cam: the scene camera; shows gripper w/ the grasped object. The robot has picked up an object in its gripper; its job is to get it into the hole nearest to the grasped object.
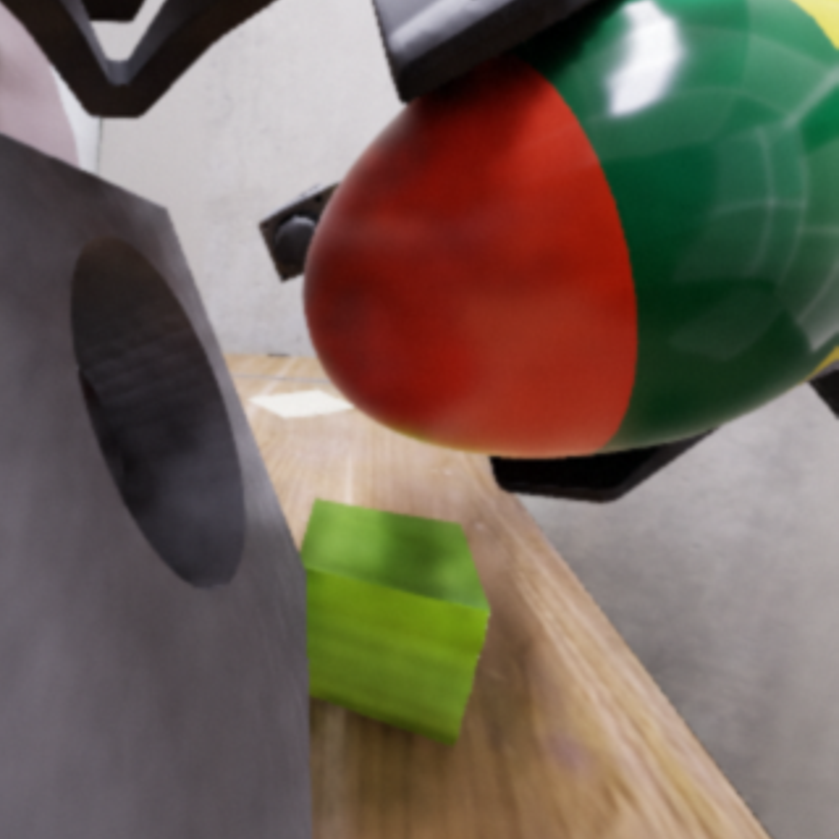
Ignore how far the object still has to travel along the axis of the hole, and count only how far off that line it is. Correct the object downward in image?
Yes
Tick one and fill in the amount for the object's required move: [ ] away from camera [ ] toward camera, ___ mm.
Toward camera, 8.1 mm
